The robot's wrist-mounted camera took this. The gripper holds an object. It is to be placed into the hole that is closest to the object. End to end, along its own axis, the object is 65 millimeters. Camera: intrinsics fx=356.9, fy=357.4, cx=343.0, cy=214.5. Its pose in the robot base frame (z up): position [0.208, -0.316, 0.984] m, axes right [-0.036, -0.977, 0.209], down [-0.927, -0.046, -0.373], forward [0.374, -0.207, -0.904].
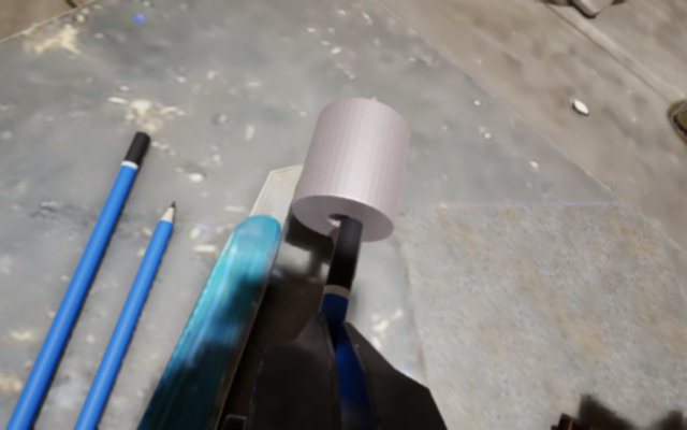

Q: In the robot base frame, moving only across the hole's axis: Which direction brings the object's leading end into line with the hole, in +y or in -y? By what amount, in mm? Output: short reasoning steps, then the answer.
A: Move right ≈ -3.3 mm, along [-0.24, -0.96, 0.13]
Move away from the camera ≈ 8.3 mm, along [-0.03, -0.13, -0.99]
y: -3.3 × -0.96 + 8.3 × -0.13 = 2.1 mm
So: +y, 2.1 mm
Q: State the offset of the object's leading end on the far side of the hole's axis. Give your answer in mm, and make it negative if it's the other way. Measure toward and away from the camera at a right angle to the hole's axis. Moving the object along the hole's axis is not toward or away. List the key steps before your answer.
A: Leading end at (352, 220), hole at (342, 221)
Gap along the axis ≈ 2.6 mm
Pushed straight in, it lands at (354, 213)
Its miss has a component of 10.3 px towards the camera
Scale that way ≈ 1.24 px/mm
Offset = 10.3 / 1.24 = 8.3 mm
So: -8.3
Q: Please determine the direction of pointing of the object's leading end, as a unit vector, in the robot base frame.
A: [0.96, -0.26, -0.13]
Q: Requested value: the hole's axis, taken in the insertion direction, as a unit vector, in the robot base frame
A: [0.97, -0.25, 0.00]
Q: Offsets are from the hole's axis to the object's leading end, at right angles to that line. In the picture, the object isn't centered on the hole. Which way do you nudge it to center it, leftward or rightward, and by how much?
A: Leftward, 3.3 mm
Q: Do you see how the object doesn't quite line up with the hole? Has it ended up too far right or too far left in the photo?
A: It's ended up too far right.
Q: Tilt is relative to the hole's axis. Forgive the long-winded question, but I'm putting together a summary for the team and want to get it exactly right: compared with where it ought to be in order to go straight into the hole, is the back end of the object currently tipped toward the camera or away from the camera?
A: Toward
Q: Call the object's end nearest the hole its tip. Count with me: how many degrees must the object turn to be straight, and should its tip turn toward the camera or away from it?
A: 8 degrees, toward the camera.
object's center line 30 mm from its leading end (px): (332, 312)
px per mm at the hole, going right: 2.9
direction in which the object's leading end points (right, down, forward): [0.20, -0.82, 0.53]
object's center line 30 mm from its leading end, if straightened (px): (331, 316)
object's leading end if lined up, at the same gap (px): (340, 228)
